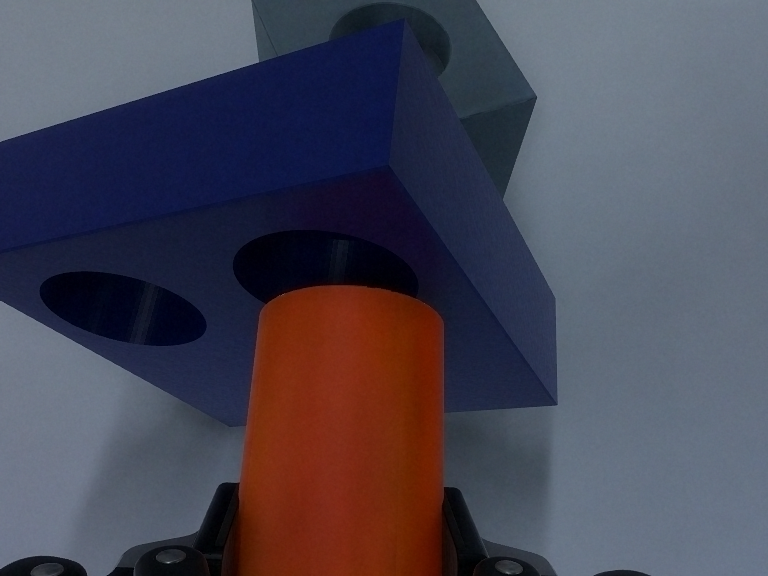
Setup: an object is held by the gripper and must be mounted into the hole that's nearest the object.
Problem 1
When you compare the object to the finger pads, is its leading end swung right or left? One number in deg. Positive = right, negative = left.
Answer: +0.8
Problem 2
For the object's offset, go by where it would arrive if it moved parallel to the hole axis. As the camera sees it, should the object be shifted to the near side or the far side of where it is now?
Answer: the near side
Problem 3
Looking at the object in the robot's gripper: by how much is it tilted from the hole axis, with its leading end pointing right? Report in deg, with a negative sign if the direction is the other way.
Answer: -3.4
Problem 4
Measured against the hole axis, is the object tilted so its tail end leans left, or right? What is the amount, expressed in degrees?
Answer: 3.4° right
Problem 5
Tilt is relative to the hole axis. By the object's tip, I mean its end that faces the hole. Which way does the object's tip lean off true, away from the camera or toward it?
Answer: Toward
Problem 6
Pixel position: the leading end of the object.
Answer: (352, 324)
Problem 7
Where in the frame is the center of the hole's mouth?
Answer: (325, 281)
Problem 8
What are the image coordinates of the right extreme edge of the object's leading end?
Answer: (442, 330)
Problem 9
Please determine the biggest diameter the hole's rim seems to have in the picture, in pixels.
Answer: 187
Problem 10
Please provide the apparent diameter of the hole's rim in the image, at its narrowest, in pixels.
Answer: 89
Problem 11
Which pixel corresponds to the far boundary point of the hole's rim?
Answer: (322, 320)
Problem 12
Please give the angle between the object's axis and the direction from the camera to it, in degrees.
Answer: 67.3
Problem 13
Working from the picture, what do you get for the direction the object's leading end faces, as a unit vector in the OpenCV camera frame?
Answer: [0.04, -0.90, 0.43]
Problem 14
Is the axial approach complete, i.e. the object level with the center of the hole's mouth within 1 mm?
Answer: no
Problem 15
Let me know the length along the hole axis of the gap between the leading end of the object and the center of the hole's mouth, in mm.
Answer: 10
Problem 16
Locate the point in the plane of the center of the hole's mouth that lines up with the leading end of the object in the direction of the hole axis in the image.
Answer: (356, 289)
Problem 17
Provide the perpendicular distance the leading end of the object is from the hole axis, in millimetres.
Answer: 8
